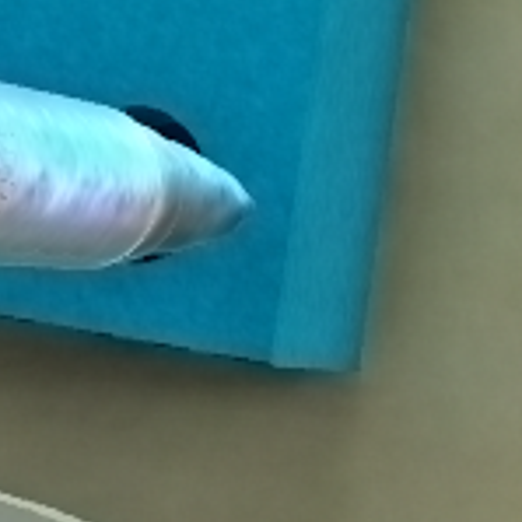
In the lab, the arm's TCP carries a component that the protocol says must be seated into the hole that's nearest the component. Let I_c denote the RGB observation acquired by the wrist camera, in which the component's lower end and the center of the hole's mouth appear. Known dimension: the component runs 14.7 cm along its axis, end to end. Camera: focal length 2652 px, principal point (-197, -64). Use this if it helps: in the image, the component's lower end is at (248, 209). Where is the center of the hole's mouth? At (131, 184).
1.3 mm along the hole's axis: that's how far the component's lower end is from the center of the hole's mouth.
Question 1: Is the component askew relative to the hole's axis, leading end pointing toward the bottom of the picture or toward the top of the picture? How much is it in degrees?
1° up
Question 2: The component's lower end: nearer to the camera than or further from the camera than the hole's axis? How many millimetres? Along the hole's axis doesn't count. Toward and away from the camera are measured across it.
8.6 mm nearer
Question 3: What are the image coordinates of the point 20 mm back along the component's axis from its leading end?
(150, 192)
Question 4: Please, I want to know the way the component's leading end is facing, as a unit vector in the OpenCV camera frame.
[0.43, 0.14, 0.89]
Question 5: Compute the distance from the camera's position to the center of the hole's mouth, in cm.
17.9 cm
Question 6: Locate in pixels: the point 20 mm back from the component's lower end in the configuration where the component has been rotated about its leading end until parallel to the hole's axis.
(147, 186)
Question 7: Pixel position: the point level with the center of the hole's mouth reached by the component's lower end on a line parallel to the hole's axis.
(254, 210)
